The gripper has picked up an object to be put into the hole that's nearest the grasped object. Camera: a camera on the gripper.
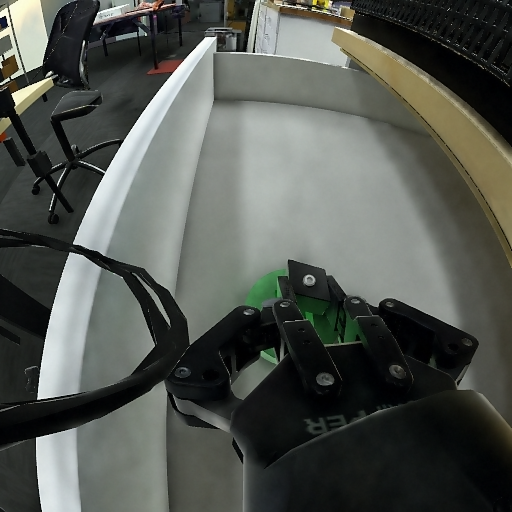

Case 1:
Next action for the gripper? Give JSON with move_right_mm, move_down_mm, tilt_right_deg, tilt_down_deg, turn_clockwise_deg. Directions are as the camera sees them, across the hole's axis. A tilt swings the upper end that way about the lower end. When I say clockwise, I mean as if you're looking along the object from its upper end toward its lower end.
{"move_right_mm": -5.7, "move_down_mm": 11.2, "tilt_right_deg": 5, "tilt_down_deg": 1, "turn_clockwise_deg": 0}
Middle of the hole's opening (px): [294, 312]
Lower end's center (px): [302, 295]
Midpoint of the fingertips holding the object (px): [304, 289]
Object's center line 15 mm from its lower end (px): [306, 286]
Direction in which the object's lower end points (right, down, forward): [0.00, 0.54, 0.84]
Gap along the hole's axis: 5 mm
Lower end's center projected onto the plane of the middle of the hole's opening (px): [301, 298]
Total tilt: 5°
